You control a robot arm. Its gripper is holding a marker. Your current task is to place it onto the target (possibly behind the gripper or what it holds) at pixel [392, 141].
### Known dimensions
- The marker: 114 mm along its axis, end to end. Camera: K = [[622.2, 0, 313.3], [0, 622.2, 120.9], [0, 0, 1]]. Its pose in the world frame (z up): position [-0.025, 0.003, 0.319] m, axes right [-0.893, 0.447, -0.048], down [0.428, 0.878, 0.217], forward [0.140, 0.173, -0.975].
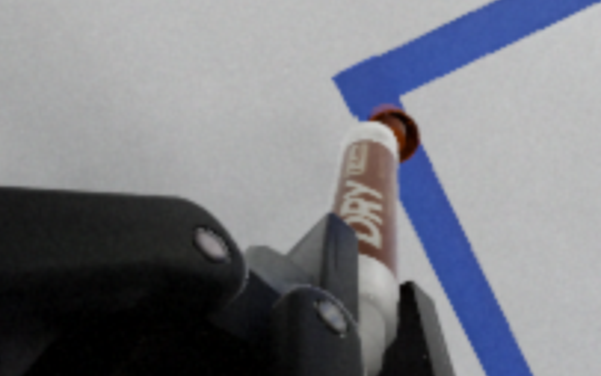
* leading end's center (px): [369, 147]
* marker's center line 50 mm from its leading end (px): [361, 219]
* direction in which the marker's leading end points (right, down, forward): [0.12, -0.31, 0.94]
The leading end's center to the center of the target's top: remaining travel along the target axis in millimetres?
Unclear from this far: about 3 to 24 mm. A closer look would settle it.
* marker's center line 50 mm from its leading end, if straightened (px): [377, 201]
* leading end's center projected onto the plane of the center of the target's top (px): [368, 142]
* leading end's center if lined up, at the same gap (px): [393, 146]
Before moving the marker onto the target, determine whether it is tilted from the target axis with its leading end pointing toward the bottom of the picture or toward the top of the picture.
up
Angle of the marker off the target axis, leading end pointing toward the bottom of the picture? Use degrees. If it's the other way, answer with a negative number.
-6
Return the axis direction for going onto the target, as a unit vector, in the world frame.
[0.00, 0.00, -1.00]
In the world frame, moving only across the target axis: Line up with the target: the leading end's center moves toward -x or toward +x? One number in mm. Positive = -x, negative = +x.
+7.0
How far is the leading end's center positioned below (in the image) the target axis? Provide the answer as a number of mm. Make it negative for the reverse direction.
+0.3
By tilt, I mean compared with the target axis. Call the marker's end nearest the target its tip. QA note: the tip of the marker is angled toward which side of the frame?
Right
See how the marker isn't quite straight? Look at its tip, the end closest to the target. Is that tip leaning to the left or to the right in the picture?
Right
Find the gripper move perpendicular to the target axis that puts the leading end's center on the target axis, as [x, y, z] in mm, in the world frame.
[-7.0, 3.2, 0.0]
